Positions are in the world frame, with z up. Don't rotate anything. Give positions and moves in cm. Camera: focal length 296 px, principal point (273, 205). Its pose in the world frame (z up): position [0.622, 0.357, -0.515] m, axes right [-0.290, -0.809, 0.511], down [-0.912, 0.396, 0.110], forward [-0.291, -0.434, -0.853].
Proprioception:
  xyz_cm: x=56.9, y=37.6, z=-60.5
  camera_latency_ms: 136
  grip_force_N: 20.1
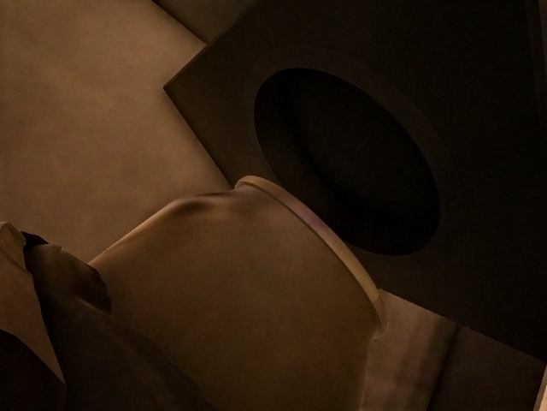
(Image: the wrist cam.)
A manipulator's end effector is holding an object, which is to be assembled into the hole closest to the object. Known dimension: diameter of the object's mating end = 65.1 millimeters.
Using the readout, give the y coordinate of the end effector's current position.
37.6 cm
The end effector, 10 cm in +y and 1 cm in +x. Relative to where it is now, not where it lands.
x=1.0, y=10.0, z=0.0
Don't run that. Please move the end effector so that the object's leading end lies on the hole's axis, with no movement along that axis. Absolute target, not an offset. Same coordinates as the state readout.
x=57.7, y=37.8, z=-61.4
